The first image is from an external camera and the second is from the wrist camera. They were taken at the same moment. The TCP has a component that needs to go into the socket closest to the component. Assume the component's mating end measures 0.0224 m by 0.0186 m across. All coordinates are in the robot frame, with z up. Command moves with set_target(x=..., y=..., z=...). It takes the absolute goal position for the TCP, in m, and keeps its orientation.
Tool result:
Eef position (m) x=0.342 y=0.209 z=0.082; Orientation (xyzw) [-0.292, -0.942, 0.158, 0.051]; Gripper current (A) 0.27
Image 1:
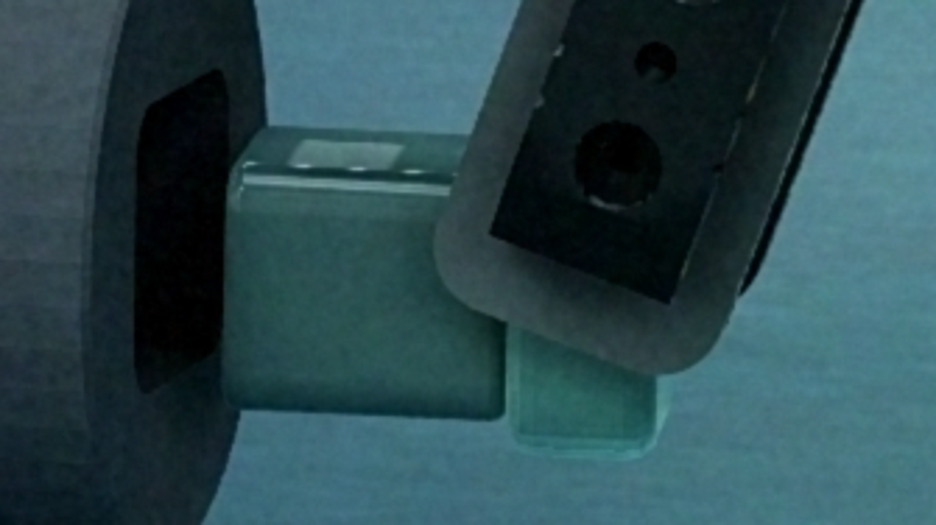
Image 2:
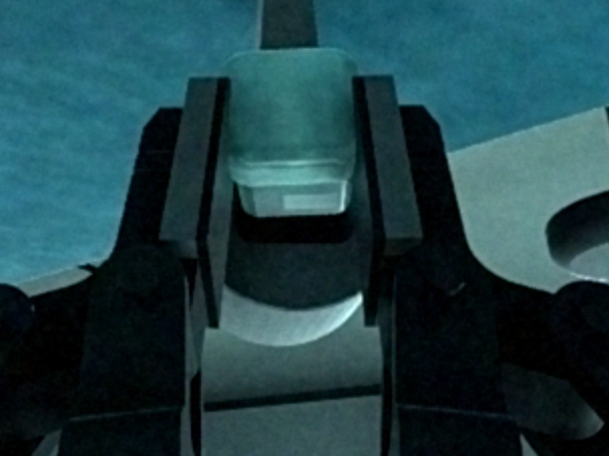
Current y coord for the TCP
0.209
